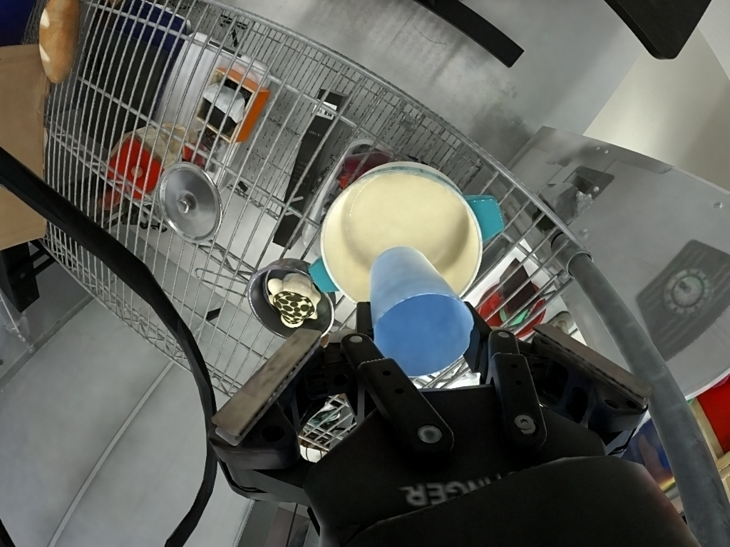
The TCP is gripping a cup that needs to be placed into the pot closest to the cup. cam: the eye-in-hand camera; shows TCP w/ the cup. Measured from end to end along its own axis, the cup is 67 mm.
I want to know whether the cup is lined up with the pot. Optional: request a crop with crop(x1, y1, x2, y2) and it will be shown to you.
crop(320, 80, 630, 390)
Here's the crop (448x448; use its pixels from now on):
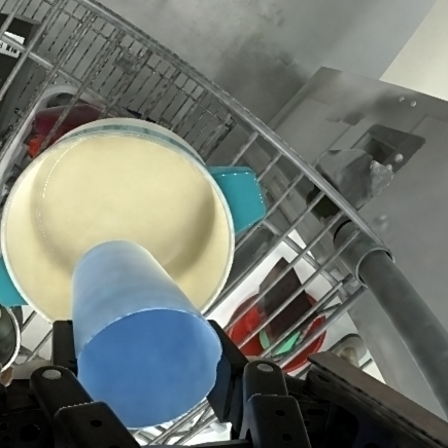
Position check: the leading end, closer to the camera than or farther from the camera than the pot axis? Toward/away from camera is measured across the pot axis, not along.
Closer
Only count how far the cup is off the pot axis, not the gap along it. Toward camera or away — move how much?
6 mm away from the camera.
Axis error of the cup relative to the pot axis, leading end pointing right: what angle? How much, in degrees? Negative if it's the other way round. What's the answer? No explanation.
-13
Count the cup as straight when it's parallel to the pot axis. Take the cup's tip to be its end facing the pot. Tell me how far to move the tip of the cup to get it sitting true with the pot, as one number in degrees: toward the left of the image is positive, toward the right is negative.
-13°
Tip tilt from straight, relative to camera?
5° away from the camera.
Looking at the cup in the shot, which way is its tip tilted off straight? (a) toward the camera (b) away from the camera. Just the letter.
b
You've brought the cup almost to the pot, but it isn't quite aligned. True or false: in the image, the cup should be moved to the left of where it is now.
True
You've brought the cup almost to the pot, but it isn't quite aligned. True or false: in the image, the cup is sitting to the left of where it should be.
False
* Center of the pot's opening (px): (115, 249)
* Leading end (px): (115, 279)
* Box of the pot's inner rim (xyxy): [4, 136, 230, 341]
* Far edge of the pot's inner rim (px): (101, 339)
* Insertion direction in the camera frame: [0.17, -0.50, 0.85]
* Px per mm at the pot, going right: 1.9
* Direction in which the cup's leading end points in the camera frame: [-0.07, -0.45, 0.89]
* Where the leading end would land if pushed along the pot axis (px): (120, 239)
